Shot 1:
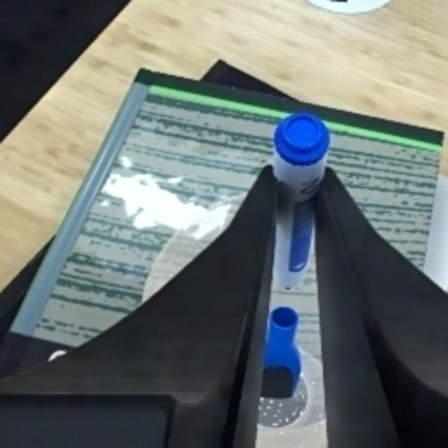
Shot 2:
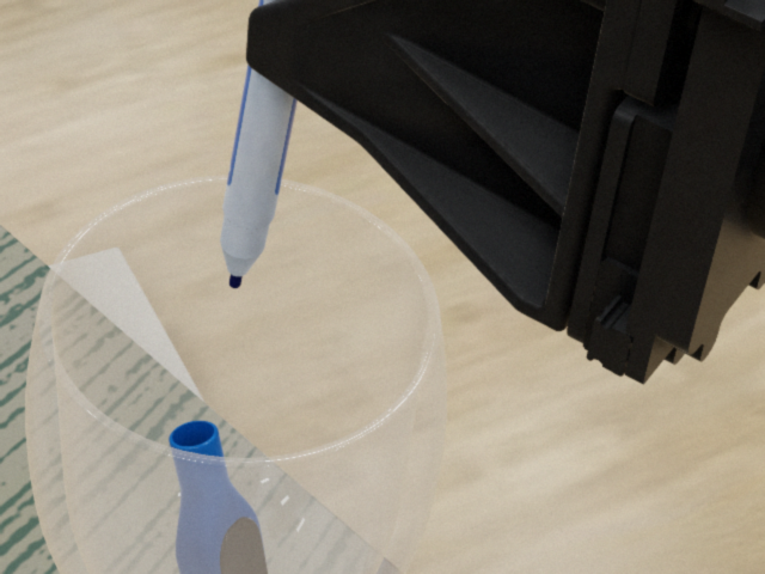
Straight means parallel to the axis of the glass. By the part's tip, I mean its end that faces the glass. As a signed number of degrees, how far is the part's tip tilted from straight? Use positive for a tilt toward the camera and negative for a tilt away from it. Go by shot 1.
-6°

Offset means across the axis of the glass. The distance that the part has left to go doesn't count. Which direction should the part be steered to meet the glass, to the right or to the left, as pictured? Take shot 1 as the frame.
It should be steered to the left.

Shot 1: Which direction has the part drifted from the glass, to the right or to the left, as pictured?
It has drifted to the right.

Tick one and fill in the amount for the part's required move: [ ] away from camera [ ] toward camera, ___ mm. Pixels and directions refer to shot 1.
Toward camera, 4.4 mm
